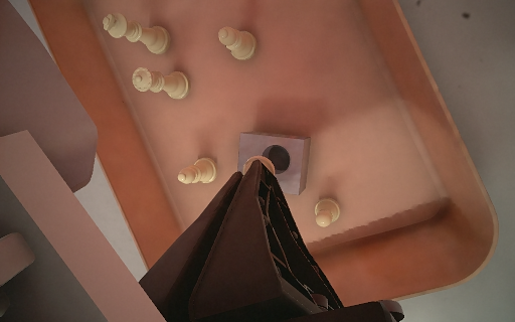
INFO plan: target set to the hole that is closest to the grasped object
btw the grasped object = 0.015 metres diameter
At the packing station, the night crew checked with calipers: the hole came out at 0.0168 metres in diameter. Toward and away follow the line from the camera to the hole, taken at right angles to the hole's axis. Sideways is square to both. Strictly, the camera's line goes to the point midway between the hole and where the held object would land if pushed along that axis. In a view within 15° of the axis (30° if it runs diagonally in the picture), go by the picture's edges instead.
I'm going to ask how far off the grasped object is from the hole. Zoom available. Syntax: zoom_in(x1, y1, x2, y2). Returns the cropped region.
zoom_in(210, 90, 320, 200)
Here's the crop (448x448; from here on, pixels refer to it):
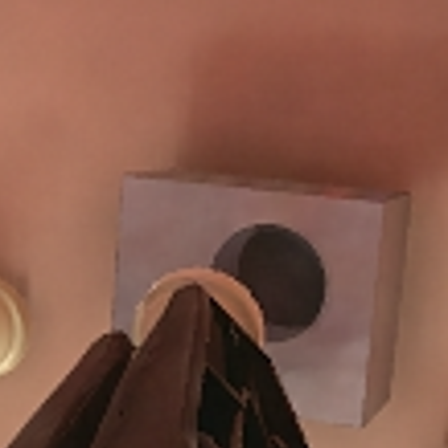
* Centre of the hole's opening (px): [267, 283]
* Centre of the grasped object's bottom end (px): [201, 327]
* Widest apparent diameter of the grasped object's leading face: 129 px
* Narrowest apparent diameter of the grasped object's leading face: 115 px
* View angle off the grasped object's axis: 25°
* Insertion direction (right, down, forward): [0.32, -0.12, 0.94]
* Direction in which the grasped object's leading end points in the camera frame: [0.23, -0.33, 0.91]
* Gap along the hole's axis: 31.1 mm
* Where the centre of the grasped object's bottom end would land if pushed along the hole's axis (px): [271, 294]
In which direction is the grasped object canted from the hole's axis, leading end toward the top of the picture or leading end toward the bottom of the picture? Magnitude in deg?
Can't tell exactly from this view: probably between 36° up and 5° up. I'd look again from closer, or from another side.
